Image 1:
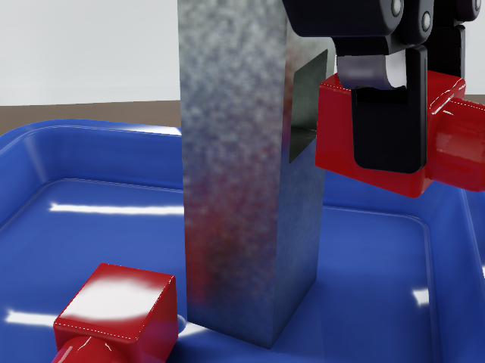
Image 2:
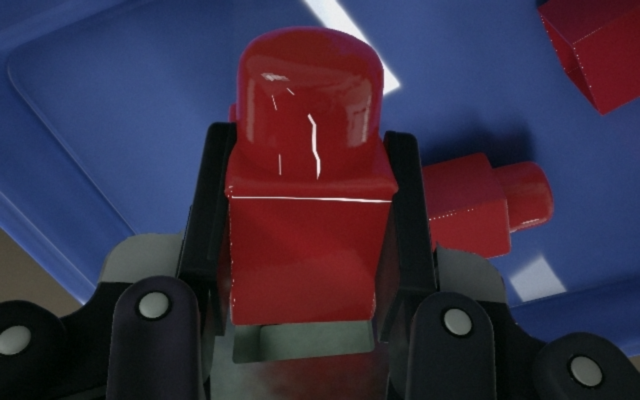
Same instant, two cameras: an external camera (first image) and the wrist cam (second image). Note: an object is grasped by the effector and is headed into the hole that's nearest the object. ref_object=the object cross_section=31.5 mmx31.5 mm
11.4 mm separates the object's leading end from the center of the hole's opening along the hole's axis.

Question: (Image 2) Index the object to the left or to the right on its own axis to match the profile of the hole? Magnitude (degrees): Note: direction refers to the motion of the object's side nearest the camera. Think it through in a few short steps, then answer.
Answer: Across its leading end, its midline runs from [232, 273] to [362, 269]
Matched to the hole, that would run from [232, 269] to [363, 272]
So it's rolled about 4° to the right
So: 4° left
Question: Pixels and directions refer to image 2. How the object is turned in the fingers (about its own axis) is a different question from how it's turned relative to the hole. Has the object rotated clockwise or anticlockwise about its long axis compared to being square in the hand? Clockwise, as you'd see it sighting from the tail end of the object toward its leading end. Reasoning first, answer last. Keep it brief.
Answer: Across its leading end, its midline runs from [232, 273] to [362, 269]
Square in the fingers, that would run from [232, 268] to [363, 274]
So it's rolled about 6° anticlockwise
So: anticlockwise
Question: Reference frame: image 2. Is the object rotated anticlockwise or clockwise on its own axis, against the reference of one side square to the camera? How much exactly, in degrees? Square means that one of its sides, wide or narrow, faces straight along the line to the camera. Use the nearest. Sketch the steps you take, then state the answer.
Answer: Across its leading end, its midline runs from [232, 273] to [362, 269]
Square to the camera, that would run from [233, 267] to [363, 275]
So it's rolled about 7° anticlockwise
So: 7° anticlockwise
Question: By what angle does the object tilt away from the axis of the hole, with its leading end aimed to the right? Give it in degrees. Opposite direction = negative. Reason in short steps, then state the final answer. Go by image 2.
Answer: Leading end at [298, 271]
50 mm back along its center line: [310, 81]
If it were straight, that would be at [263, 85]
The difference has a component of 46.9 px to the right
At about 5.48 px/mm, that's 46.9 / 5.48 = 8.6 mm
Its tail end leans asin(8.6 / 50) = 10° that way, so its leading end points to the left
So: -10
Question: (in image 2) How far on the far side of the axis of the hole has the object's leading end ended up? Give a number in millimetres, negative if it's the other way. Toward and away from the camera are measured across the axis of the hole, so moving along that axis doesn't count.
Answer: -0.3
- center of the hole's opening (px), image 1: [308, 105]
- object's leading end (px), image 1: [339, 110]
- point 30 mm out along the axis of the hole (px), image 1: [391, 120]
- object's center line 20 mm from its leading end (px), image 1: [392, 125]
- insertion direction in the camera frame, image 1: [-0.90, -0.22, 0.38]
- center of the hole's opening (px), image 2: [302, 301]
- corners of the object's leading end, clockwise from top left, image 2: [233, 228], [352, 226], [374, 321], [230, 326]
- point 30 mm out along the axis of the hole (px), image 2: [285, 213]
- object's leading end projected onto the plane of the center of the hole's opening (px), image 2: [304, 301]
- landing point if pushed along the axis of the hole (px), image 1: [308, 104]
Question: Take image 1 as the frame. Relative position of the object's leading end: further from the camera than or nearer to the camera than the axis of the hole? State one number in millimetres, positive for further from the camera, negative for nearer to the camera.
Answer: -0.5
